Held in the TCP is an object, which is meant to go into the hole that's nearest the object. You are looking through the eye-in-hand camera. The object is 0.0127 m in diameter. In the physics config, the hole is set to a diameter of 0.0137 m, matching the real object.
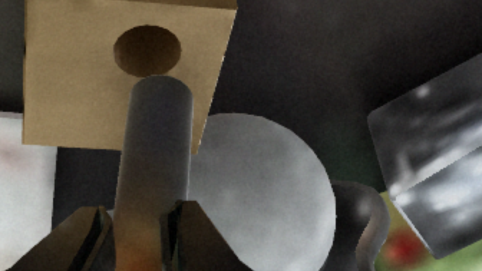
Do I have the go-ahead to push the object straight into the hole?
No. Tilt the object's back end 7° right, pivoting on its leading end. Shift the object 2.1 mm left and 3.4 mm towards the camera. Then push it straight in.
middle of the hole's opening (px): (147, 52)
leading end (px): (161, 97)
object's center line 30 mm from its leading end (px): (149, 217)
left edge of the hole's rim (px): (112, 54)
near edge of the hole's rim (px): (144, 24)
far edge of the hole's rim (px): (149, 77)
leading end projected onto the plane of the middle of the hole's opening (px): (158, 64)
